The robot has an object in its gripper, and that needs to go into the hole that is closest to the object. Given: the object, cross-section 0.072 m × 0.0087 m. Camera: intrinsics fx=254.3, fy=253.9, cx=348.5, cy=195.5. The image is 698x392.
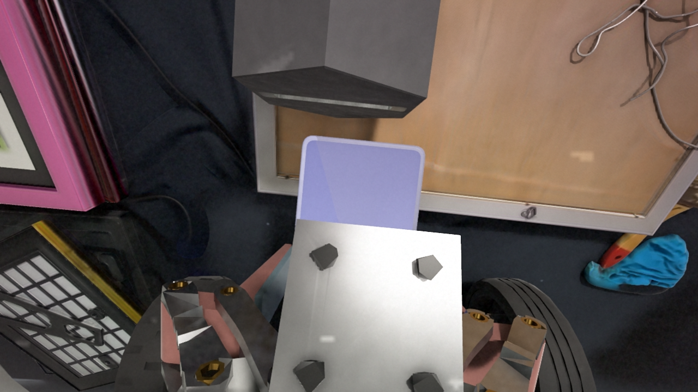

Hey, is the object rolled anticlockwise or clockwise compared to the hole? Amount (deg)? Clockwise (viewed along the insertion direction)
anticlockwise, 1.0 degrees

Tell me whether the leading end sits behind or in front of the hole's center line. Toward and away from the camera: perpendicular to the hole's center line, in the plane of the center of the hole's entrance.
in front

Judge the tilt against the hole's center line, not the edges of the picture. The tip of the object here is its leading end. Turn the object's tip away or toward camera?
toward

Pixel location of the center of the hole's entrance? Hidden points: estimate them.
(333, 102)

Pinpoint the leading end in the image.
(364, 141)

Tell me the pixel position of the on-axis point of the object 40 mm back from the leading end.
(357, 208)

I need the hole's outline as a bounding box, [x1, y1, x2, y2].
[273, 93, 392, 109]

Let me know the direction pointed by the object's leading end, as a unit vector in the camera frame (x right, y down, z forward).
[0.10, -0.99, -0.07]

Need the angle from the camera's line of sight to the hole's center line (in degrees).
77.5 degrees

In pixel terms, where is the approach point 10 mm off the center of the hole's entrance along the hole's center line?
(331, 118)

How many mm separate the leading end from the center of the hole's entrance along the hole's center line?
22.9 mm

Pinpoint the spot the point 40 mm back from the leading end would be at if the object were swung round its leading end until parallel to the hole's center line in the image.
(357, 207)

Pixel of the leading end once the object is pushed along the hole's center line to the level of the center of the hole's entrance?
(368, 101)
